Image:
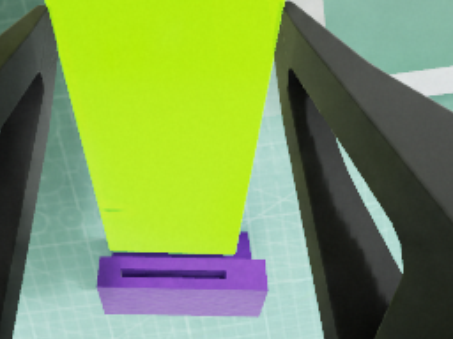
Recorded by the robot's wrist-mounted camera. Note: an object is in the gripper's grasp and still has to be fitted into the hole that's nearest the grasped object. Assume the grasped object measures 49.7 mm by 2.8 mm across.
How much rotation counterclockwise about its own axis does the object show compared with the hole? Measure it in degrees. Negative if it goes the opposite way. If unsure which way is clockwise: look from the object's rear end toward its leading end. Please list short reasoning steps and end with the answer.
Across its leading end, its midline runs from (111, 247) to (234, 251)
Matched to the hole, that would run from (110, 248) to (234, 250)
So it's rolled about 1° clockwise
=> -1
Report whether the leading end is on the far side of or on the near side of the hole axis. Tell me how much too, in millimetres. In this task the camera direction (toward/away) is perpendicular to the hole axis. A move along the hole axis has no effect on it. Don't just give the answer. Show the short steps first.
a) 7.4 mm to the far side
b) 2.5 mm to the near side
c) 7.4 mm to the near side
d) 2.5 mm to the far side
Leading end at (172, 249), hole at (172, 273)
Gap along the axis ≈ 54.5 mm
Pushed straight in, it lands at (173, 291)
Its miss has a component of 18.1 px to the near side
Scale that way ≈ 2.44 px/mm
Offset = 18.1 / 2.44 = 7.4 mm
=> c
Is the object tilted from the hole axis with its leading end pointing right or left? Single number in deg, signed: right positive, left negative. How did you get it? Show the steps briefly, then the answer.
Leading end at (172, 249)
50 mm back along its center line: (170, 197)
If it were straight, that would be at (171, 195)
The difference has a component of 0.5 px left
At about 2.99 px/mm, that's 0.5 / 2.99 = 0.2 mm
Its rear end leans asin(0.2 / 50) = 0° that way
=> 0
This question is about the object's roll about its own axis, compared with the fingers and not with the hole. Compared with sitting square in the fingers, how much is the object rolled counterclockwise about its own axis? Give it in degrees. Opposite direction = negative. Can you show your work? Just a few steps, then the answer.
Across its leading end, its midline runs from (111, 247) to (234, 251)
Square in the fingers, that would run from (110, 250) to (233, 248)
So it's rolled about 2° clockwise
=> -2
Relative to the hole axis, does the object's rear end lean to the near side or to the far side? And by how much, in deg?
near side, 1 degree
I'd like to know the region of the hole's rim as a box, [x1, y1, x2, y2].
[119, 268, 226, 278]
